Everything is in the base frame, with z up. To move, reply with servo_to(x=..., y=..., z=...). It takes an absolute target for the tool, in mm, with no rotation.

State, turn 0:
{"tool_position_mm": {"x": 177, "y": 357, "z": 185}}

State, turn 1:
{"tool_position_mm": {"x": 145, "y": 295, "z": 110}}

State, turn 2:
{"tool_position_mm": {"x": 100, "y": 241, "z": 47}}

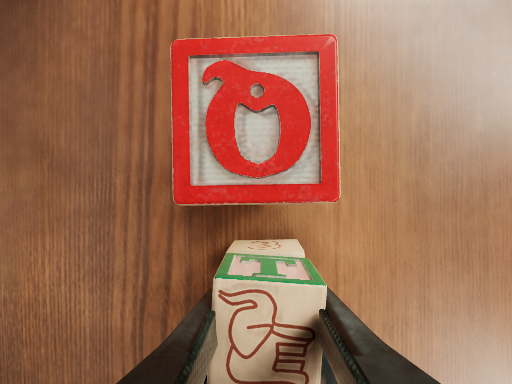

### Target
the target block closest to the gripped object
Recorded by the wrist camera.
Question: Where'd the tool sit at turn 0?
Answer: {"x": 177, "y": 357, "z": 185}

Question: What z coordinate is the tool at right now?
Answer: 47 mm
